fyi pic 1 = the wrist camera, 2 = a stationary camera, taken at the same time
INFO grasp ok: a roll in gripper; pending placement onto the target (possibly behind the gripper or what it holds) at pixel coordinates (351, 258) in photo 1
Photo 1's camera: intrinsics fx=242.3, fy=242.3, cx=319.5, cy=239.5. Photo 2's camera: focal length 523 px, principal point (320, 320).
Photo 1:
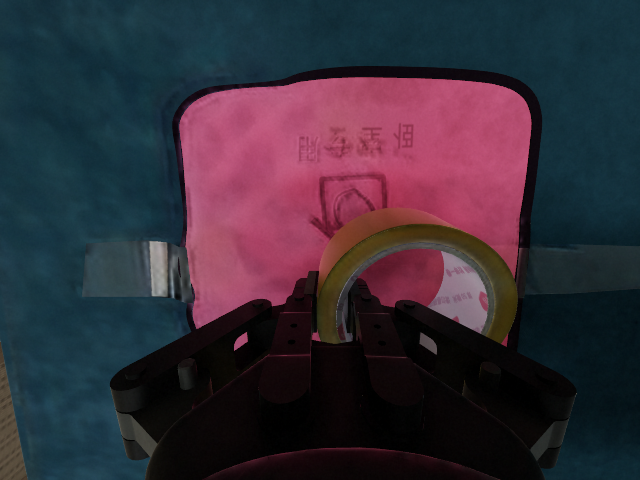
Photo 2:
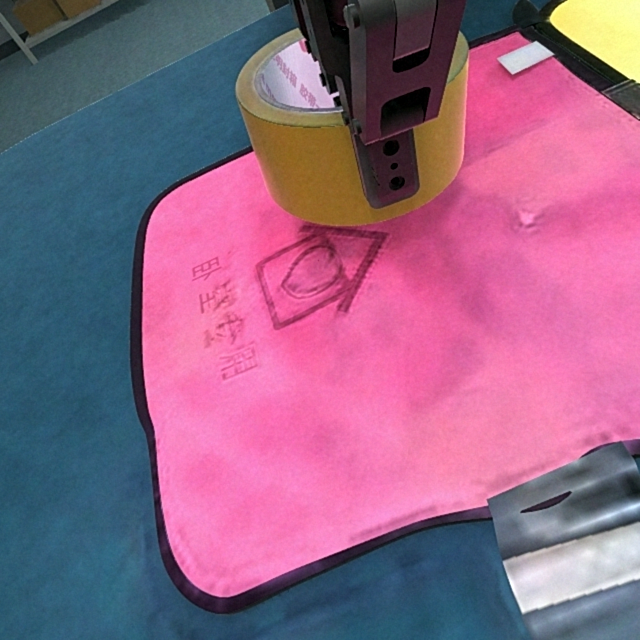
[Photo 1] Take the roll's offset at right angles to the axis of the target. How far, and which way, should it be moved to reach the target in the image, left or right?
24 mm left

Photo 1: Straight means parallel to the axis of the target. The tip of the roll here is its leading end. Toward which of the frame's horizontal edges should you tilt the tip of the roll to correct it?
Toward the bottom edge

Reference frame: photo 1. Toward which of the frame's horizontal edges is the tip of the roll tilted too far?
Toward the top edge

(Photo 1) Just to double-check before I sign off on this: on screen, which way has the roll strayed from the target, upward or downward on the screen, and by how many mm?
Downward, 4 mm

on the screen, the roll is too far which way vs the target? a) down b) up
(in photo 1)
a

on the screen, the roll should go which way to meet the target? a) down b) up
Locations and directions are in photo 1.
b
